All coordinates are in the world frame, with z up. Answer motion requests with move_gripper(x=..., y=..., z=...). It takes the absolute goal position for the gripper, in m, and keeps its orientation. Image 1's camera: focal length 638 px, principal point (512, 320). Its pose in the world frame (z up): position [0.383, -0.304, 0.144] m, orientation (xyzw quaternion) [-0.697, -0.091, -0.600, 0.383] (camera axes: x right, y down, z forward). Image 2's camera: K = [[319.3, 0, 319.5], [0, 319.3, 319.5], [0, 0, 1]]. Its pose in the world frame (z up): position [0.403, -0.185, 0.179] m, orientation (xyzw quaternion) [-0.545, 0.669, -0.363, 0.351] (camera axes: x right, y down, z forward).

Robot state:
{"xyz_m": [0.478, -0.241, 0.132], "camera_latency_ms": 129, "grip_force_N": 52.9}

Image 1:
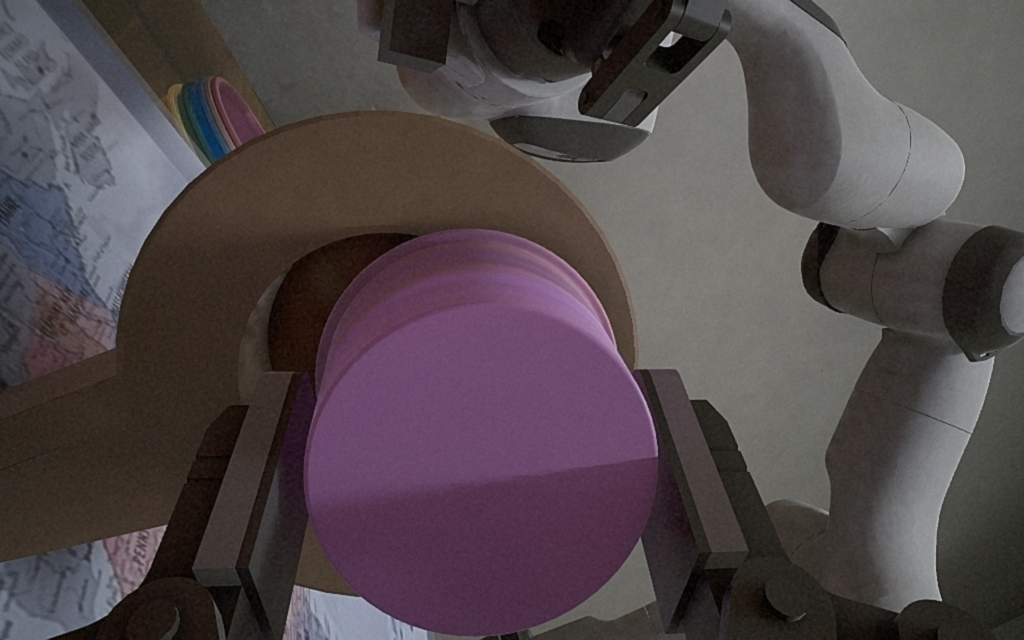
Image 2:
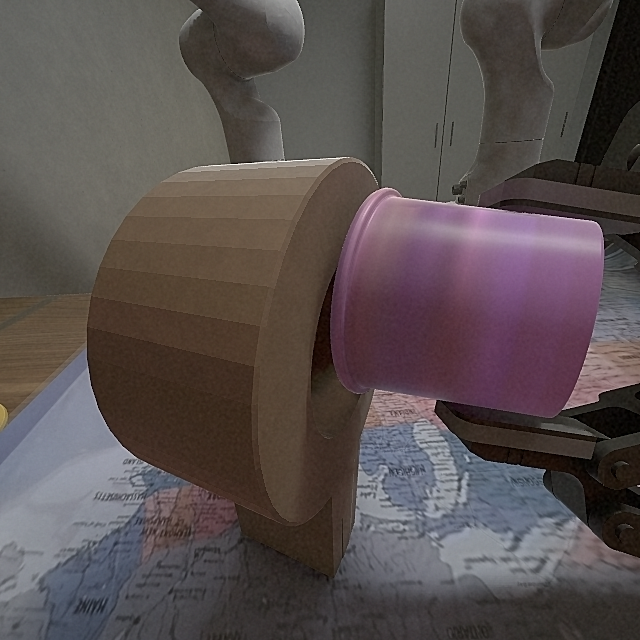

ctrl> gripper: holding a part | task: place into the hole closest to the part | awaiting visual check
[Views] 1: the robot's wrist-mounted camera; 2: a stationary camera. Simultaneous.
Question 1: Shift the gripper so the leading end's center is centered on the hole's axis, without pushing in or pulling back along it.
move_gripper(x=0.473, y=-0.238, z=0.115)

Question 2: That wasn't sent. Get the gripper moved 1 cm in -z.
move_gripper(x=0.478, y=-0.241, z=0.122)

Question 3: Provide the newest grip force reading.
52.9 N
